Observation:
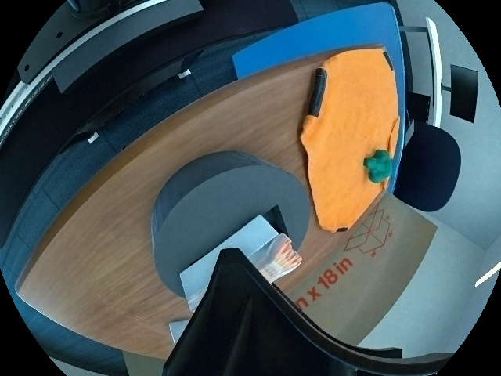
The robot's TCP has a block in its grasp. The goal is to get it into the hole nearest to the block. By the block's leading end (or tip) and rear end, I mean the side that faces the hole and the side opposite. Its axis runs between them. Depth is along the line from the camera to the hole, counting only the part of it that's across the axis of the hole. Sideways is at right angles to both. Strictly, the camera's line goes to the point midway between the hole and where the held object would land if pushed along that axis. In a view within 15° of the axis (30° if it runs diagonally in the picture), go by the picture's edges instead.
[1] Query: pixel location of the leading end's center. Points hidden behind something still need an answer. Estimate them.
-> [231, 257]
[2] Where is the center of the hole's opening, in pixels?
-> [245, 251]
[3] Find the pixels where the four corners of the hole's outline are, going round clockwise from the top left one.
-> [188, 264], [277, 203], [289, 238], [218, 288]
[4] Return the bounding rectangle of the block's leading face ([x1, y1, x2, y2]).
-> [178, 213, 277, 290]
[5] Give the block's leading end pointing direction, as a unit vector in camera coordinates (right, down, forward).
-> [-0.46, -0.41, 0.79]
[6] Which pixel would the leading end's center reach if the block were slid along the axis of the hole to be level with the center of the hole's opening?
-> [230, 256]
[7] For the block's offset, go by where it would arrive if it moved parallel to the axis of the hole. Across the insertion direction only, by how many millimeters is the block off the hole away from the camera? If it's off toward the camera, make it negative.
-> -5 mm
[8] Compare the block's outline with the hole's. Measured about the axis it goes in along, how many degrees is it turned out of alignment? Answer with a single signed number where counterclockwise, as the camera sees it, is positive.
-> +5 degrees
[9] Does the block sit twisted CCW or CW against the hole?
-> It sits twisted 5° CCW.
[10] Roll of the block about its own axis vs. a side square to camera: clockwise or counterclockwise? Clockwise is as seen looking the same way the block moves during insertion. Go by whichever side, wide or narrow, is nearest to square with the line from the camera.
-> counterclockwise
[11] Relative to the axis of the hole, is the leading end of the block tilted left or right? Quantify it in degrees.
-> 1° right
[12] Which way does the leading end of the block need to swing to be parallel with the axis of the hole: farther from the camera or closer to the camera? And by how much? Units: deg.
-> 1° farther
